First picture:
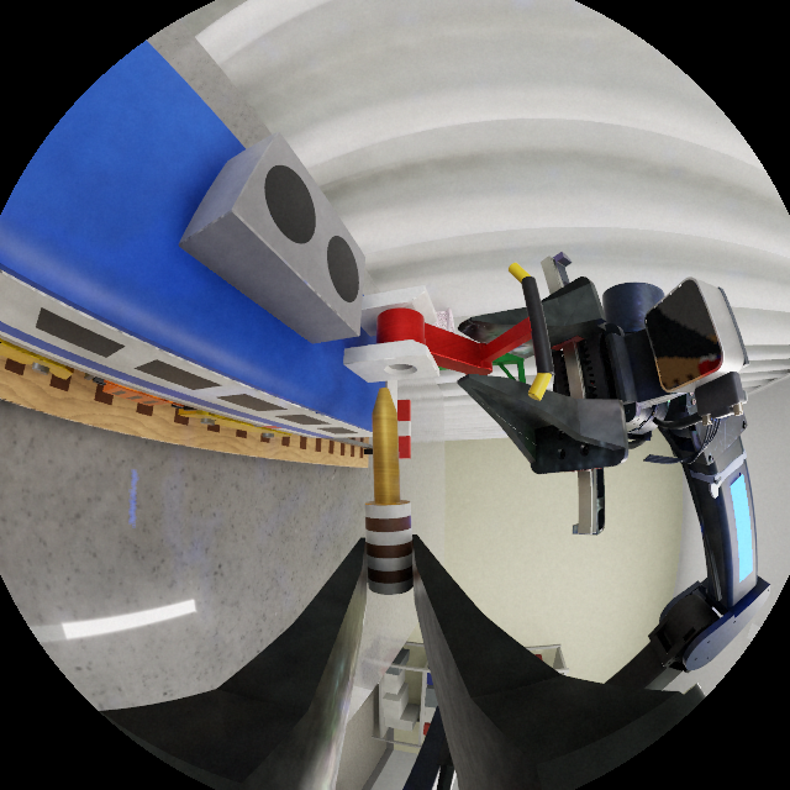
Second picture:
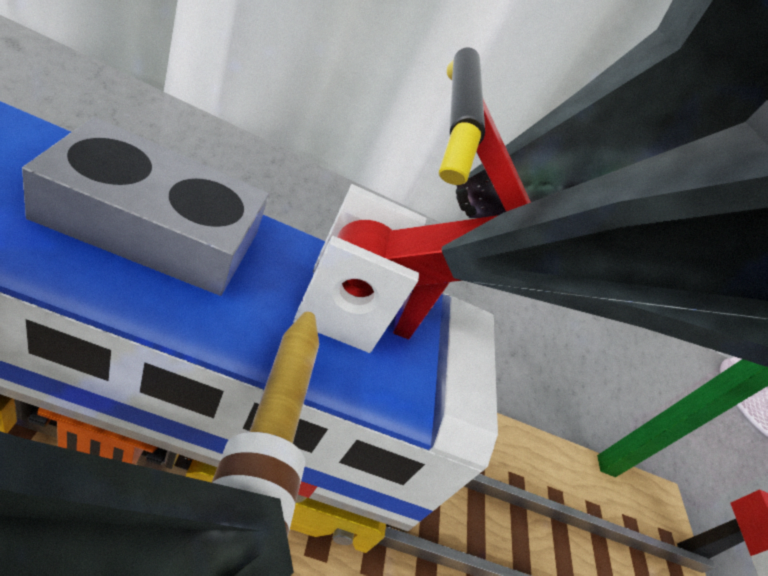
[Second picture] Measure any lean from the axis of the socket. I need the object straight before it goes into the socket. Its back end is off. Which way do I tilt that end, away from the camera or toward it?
Away from the camera.

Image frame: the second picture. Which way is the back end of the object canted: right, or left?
It's canted right.

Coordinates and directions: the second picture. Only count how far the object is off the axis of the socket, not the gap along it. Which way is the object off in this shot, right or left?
It's off to the left.

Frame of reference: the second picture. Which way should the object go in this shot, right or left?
It should go right.
